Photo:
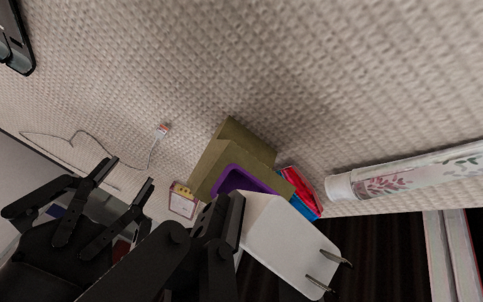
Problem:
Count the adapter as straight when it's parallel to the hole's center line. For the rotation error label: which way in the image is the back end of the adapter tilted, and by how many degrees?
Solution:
Right, 5°

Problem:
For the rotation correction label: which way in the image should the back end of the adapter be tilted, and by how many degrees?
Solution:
Left, 5°

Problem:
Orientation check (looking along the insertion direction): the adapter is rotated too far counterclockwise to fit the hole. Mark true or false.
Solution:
False

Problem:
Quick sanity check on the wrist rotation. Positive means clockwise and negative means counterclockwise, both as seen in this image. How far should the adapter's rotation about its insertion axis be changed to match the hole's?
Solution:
-7°

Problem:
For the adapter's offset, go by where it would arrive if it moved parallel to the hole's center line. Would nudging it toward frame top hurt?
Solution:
No

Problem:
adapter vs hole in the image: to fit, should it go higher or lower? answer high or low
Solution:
high

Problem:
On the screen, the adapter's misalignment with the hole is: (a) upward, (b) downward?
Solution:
(b) downward

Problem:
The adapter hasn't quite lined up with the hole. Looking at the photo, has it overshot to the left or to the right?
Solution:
It has overshot to the left.

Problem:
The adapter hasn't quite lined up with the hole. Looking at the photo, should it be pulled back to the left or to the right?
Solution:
It should be pulled back to the right.

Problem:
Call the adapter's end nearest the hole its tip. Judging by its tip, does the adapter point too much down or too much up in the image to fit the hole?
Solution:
down
